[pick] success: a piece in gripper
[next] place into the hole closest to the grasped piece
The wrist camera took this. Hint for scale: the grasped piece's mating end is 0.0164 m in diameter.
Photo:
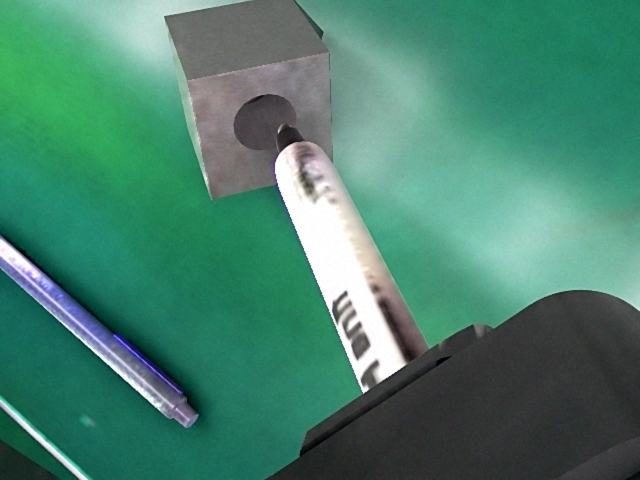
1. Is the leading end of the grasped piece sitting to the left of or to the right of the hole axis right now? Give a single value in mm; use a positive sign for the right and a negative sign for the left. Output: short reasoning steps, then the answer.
Leading end at x=283, y=126, hole at x=265, y=123
Gap along the axis ≈ 2.5 mm
Pushed straight in, it lands at x=280, y=122
Its miss has a component of 14.3 px to the right
Scale that way ≈ 3.29 px/mm
Offset = 14.3 / 3.29 = 4.3 mm
Final answer: 4.3
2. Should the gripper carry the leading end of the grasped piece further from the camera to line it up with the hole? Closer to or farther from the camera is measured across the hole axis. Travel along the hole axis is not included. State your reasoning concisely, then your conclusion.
Leading end at x=283, y=126, hole at x=265, y=123
Gap along the axis ≈ 2.5 mm
Pushed straight in, it lands at x=280, y=122
Its miss has a component of 6.2 px further from the camera
Scale that way ≈ 2.71 px/mm
Offset = 6.2 / 2.71 = 2.3 mm
Final answer: No
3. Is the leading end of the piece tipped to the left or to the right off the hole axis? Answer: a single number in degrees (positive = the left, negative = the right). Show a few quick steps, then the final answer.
Leading end at x=283, y=126
50 mm back along its center line: x=333, y=235
If it were straight, that would be at x=338, y=234
The difference has a component of 4.5 px to the left
At about 3.99 px/mm, that's 4.5 / 3.99 = 1.1 mm
Its back end leans asin(1.1 / 50) = 1° that way, so its leading end points to the right
Final answer: -1
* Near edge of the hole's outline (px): x=252, y=98
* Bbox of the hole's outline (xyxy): [233, 94, 296, 150]
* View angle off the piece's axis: 36°
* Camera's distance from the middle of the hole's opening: 20.5 cm
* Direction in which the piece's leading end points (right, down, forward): [-0.29, -0.66, 0.69]
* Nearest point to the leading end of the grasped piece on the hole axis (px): x=267, y=127
